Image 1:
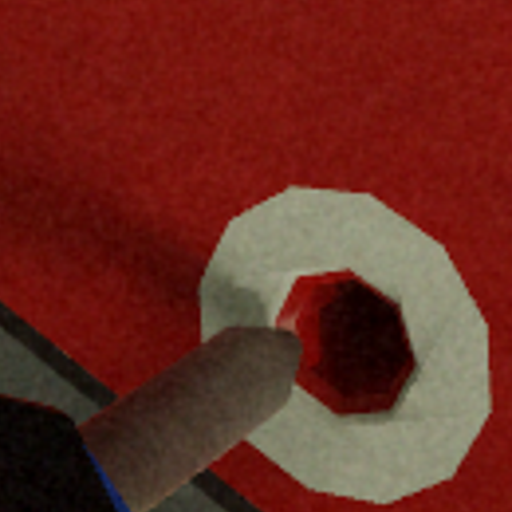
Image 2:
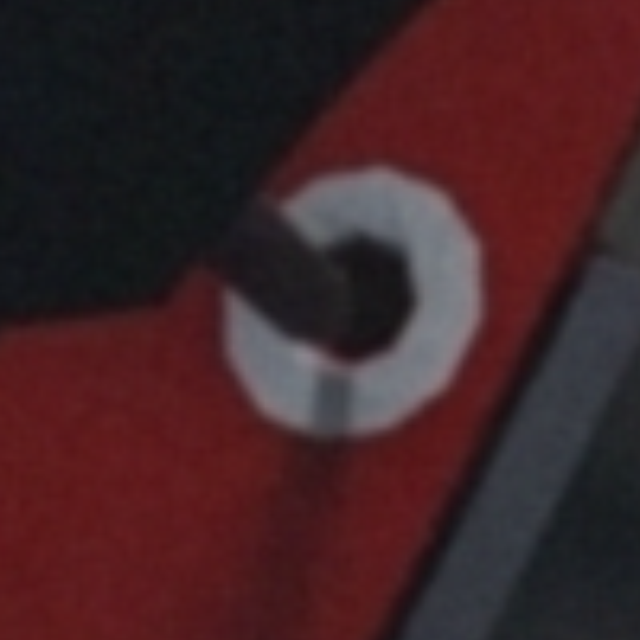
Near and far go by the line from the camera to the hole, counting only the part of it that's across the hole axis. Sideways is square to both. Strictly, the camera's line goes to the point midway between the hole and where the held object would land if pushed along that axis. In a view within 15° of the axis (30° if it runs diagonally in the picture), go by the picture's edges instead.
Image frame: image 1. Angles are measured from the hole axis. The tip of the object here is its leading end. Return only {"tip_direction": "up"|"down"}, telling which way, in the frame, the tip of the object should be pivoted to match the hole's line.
{"tip_direction": "down"}
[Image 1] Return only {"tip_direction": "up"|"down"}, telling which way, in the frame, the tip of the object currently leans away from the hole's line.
{"tip_direction": "up"}
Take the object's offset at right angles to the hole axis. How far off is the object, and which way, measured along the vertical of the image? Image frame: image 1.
1.7 mm toward the top
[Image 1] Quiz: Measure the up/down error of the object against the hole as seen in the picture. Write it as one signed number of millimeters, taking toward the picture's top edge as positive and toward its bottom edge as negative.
+1.7 mm
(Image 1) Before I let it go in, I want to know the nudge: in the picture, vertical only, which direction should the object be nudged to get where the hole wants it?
Down
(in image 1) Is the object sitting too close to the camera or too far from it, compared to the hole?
Too far
